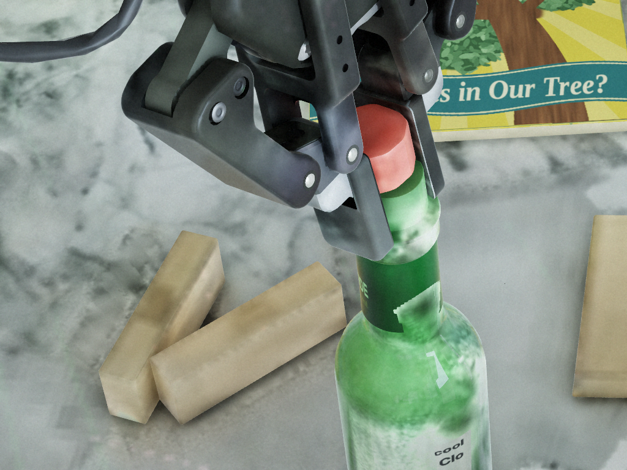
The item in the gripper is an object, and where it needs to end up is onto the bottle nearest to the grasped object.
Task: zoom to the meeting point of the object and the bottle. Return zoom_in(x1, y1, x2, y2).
zoom_in(320, 120, 470, 270)
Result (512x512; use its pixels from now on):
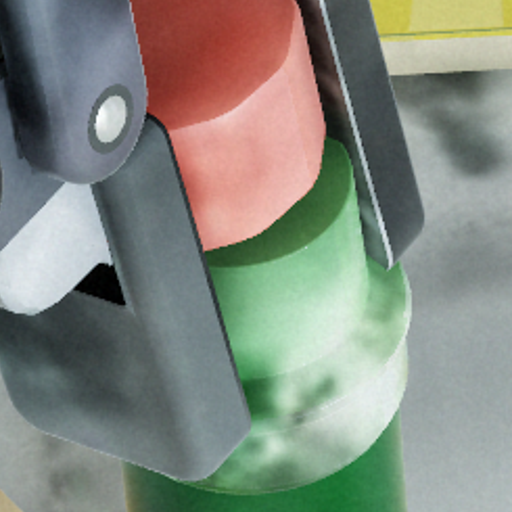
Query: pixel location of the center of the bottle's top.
(232, 181)
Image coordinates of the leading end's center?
(187, 161)
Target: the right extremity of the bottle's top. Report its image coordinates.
(353, 168)
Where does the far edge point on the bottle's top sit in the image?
(222, 95)
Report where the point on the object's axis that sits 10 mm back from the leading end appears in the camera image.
(168, 75)
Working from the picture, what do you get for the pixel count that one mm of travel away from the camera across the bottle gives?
8.5
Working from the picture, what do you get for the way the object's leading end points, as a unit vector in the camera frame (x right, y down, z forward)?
[0.18, 0.70, 0.69]
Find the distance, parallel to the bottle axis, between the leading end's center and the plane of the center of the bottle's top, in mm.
2.4 mm
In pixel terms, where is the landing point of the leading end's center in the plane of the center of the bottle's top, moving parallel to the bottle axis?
(189, 182)
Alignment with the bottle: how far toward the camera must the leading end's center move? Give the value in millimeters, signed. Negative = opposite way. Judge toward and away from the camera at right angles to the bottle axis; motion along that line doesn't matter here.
+0.5
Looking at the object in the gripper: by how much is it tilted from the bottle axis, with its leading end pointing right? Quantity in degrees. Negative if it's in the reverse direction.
+5
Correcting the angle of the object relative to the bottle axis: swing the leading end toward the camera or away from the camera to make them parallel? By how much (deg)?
Away, 3°
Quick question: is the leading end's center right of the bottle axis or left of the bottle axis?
Left
